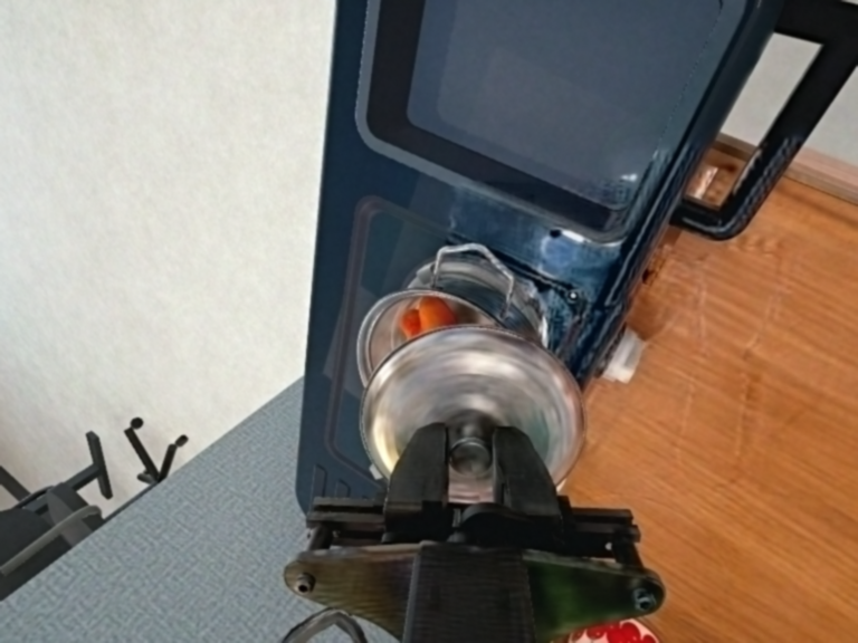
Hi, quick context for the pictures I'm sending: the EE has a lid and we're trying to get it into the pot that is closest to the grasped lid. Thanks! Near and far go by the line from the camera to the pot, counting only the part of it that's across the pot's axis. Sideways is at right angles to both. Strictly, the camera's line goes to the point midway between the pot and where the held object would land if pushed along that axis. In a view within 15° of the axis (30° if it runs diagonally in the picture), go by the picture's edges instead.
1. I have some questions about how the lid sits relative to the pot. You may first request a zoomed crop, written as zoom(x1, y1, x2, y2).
zoom(310, 153, 800, 643)
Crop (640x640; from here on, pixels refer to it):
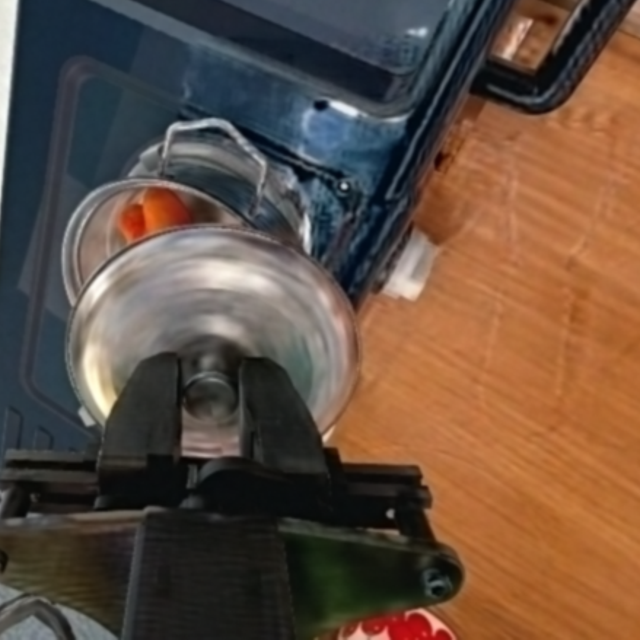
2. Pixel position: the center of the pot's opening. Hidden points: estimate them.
(171, 302)
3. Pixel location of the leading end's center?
(210, 355)
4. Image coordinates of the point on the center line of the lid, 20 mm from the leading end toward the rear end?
(210, 394)
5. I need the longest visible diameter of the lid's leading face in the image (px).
293 px
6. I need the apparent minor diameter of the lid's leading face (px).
247 px
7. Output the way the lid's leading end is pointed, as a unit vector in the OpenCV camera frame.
[0.08, -0.37, 0.92]
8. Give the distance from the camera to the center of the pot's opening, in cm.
23.9 cm
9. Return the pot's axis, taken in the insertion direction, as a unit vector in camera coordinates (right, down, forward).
[0.49, -0.43, 0.76]
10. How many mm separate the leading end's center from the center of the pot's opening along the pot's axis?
21.2 mm
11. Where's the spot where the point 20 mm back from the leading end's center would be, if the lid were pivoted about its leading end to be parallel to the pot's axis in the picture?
(182, 394)
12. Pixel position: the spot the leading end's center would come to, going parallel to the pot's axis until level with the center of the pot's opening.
(236, 320)
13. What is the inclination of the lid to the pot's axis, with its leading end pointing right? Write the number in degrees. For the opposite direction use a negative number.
-17
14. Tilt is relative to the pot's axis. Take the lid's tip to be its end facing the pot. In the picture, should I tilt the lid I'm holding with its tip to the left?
No
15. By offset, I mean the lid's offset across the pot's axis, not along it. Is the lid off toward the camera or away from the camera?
toward the camera
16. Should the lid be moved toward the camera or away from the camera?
away from the camera
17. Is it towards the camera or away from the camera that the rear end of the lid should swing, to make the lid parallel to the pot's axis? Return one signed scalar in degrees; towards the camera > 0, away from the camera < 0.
-19
